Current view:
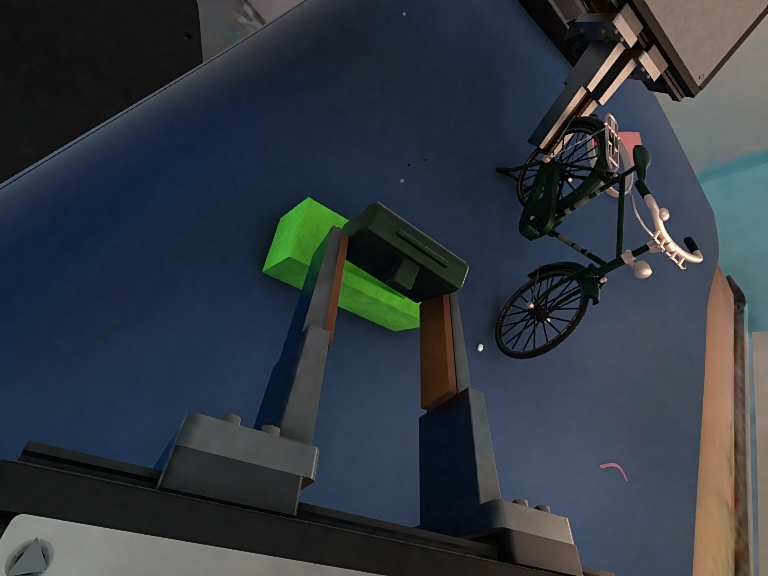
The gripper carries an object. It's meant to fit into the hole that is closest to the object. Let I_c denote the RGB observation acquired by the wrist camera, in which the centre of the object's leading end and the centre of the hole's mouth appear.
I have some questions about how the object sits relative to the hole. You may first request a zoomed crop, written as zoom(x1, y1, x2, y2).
zoom(210, 130, 540, 460)
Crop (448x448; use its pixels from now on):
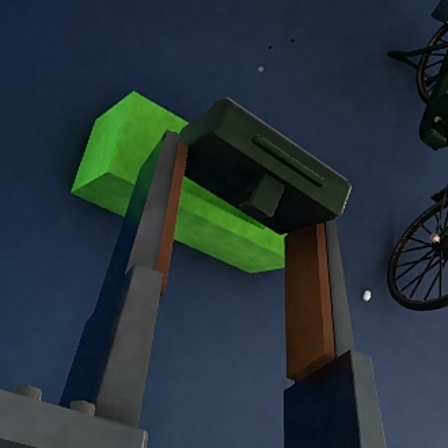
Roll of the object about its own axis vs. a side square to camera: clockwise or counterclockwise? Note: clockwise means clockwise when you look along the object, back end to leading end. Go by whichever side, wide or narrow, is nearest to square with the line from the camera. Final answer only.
Counterclockwise
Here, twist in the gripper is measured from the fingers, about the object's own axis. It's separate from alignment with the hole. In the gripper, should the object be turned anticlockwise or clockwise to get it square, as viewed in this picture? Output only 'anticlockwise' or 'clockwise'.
anticlockwise
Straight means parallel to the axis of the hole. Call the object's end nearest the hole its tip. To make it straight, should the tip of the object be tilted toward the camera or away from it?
The tip should be tilted 10° toward the camera.
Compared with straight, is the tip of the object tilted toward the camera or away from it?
The tip is tilted 10° away from the camera.
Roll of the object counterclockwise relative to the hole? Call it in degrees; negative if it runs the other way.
-9
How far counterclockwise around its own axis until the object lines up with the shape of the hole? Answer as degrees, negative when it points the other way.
+9
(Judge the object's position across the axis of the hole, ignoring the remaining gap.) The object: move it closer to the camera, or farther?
Farther
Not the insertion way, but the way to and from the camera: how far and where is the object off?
13.5 mm too close to the camera
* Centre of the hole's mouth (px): (219, 182)
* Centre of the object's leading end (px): (233, 182)
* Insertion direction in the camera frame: [-0.60, 0.19, 0.77]
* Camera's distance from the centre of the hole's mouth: 19.4 cm
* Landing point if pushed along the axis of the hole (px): (191, 198)
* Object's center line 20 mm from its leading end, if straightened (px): (277, 165)
